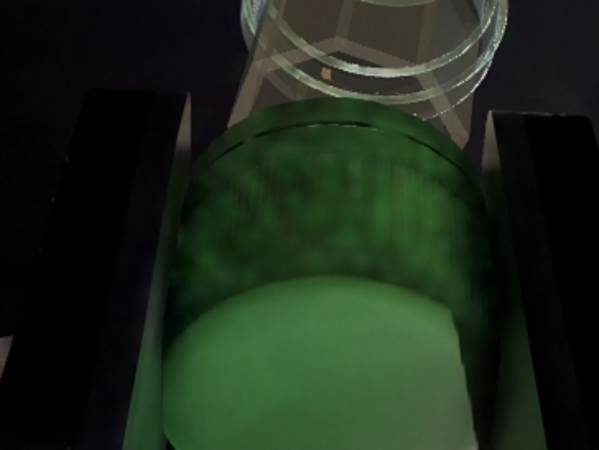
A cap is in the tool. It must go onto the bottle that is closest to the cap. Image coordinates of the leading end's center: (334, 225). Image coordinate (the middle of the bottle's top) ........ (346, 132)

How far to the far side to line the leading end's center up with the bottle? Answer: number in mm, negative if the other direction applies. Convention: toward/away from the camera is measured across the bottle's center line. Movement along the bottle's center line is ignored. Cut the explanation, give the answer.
-1
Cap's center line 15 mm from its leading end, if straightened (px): (304, 380)
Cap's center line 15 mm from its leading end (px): (330, 363)

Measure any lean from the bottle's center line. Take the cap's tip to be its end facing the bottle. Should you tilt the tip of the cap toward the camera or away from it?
toward
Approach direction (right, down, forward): [0.15, -0.59, 0.79]
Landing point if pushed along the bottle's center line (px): (351, 137)
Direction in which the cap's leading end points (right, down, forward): [0.03, -0.49, 0.87]

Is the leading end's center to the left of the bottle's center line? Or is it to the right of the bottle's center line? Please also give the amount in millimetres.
Right, 1 mm
